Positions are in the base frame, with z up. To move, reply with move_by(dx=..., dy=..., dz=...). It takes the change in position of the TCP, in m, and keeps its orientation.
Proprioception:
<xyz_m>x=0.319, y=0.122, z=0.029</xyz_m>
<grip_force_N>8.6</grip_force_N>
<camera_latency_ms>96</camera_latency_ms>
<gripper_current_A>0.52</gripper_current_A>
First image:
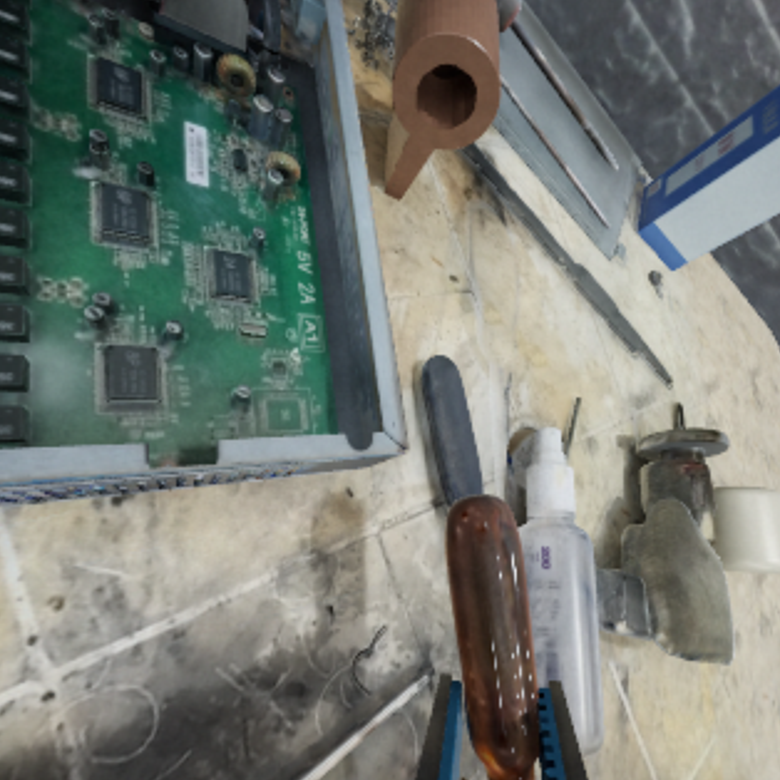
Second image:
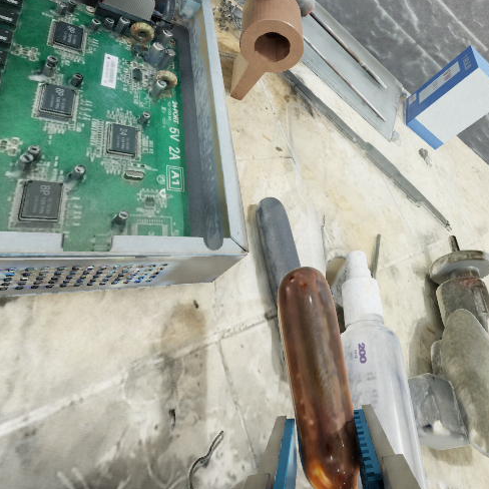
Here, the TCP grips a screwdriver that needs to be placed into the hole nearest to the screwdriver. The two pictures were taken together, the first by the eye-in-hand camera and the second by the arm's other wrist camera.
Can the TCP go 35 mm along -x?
move_by(dx=-0.035, dy=0.000, dz=0.000)
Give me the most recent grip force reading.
8.6 N
